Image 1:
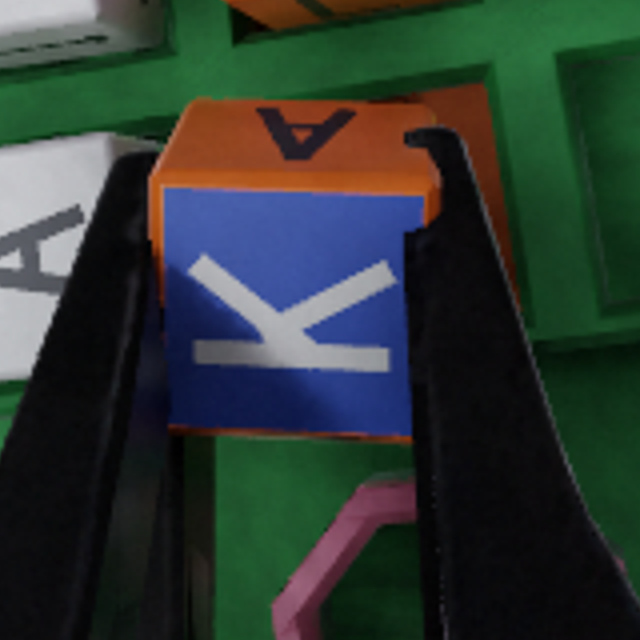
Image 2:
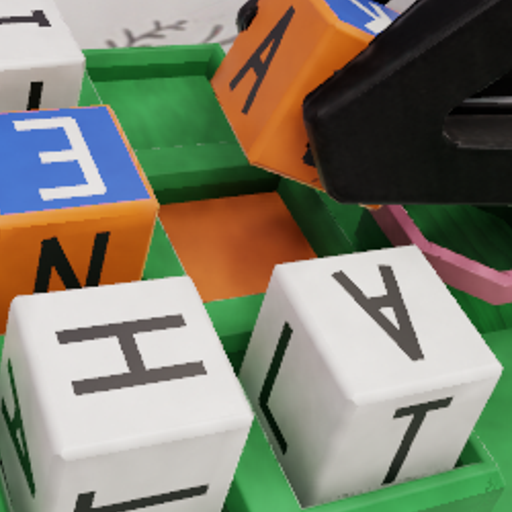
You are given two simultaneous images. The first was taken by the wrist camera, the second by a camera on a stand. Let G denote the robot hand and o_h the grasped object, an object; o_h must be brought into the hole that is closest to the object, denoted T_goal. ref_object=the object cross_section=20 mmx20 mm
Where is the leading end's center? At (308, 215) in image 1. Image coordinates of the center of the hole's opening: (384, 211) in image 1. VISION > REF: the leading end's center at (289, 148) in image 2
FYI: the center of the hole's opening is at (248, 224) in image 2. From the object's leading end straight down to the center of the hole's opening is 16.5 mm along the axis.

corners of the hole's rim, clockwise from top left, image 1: (244, 105), (491, 65), (532, 323), (277, 356)
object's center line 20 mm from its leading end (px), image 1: (291, 313)
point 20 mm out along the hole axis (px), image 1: (344, 207)
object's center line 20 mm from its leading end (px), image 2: (373, 16)
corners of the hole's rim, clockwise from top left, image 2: (139, 176), (287, 161), (360, 275), (200, 300)
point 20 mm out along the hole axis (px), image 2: (283, 109)
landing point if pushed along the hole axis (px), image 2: (259, 243)
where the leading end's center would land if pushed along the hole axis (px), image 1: (345, 218)

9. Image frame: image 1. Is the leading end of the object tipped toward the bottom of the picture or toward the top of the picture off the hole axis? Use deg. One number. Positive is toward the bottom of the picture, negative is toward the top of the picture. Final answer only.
-20

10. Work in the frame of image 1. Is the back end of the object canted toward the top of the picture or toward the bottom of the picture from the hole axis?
down

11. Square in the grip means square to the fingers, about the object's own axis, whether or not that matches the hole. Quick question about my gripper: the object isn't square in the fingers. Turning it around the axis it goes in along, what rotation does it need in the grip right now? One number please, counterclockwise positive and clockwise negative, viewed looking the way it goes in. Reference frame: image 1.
6°

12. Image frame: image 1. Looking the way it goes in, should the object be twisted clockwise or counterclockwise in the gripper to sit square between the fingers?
It should be twisted counterclockwise in the gripper.

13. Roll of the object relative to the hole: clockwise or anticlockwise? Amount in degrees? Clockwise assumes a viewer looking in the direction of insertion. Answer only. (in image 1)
clockwise, 12°

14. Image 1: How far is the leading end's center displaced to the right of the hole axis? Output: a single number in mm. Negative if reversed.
-4

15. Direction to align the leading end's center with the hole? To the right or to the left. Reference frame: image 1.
right
